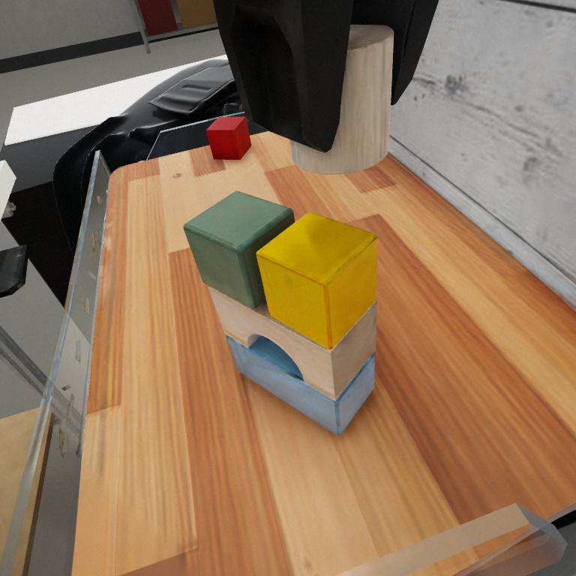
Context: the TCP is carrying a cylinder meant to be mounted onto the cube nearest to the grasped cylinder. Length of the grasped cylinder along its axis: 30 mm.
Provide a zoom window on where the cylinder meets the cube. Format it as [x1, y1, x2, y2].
[180, 60, 430, 310]
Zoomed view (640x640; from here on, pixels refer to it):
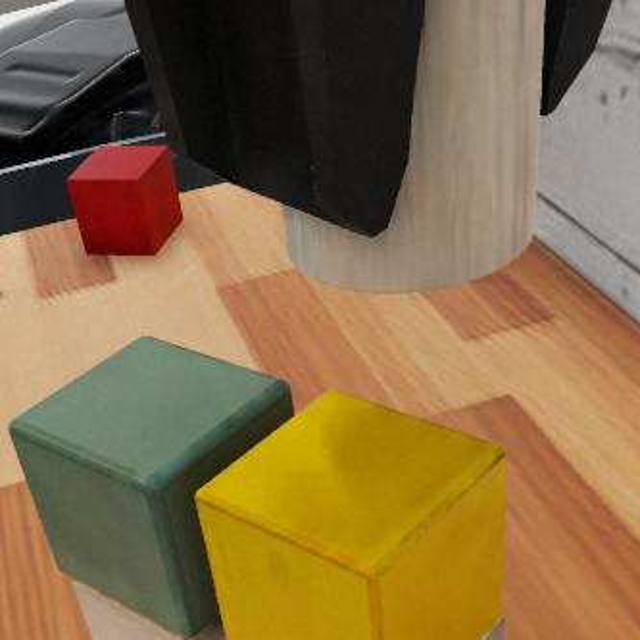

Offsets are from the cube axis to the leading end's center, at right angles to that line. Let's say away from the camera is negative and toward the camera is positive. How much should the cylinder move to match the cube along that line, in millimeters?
+14.0 mm

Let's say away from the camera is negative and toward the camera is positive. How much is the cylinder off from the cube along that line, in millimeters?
-14.0 mm

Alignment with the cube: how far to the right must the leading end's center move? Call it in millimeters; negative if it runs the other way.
-8.9

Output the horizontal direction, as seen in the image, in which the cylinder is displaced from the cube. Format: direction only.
right
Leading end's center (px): [408, 235]
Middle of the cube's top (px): [349, 467]
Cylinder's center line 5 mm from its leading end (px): [406, 193]
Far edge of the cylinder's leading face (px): [401, 186]
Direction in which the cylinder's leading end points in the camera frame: [0.12, 0.73, 0.67]
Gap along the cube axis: 22.2 mm
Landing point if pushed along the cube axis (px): [415, 397]
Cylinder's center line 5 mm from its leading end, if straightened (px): [406, 193]
